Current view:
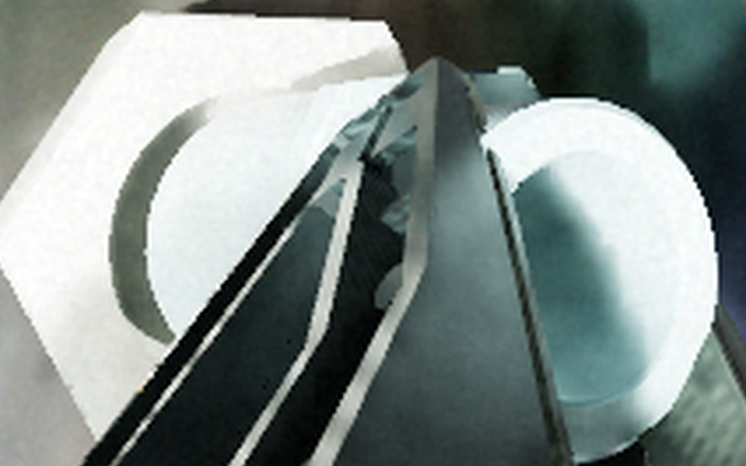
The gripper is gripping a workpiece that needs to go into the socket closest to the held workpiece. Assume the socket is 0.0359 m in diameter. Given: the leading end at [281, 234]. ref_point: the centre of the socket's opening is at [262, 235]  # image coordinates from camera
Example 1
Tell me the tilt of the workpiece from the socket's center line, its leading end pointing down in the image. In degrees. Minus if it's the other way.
1

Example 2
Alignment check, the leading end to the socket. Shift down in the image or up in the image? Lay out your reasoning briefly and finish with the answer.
Leading end at [281, 234], socket at [262, 235]
Gap along the axis ≈ 8.7 mm
Pushed straight in, it lands at [265, 229]
Its miss has a component of 6.4 px up in the image
Scale that way ≈ 8.47 px/mm
Offset = 6.4 / 8.47 = 0.8 mm
Answer: down

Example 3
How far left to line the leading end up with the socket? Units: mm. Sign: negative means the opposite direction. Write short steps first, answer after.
Leading end at [281, 234], socket at [262, 235]
Gap along the axis ≈ 8.7 mm
Pushed straight in, it lands at [265, 229]
Its miss has a component of 2.8 px right
Scale that way ≈ 8.18 px/mm
Offset = 2.8 / 8.18 = 0.3 mm
Answer: 0.3

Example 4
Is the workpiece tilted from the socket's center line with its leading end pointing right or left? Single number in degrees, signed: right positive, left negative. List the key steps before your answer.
Leading end at [281, 234]
50 mm back along its center line: [508, 265]
If it were straight, that would be at [427, 285]
The difference has a component of 83.4 px right
At about 11.99 px/mm, that's 83.4 / 11.99 = 7.0 mm
Its rear end leans asin(7.0 / 50) = 8° that way, so its leading end points left
Answer: -8

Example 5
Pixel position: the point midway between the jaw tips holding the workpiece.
[520, 210]

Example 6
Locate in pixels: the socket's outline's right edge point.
[403, 231]

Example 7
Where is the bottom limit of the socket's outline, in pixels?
[257, 391]

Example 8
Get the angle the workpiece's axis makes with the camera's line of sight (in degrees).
21

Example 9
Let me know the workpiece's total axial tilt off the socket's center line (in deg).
8
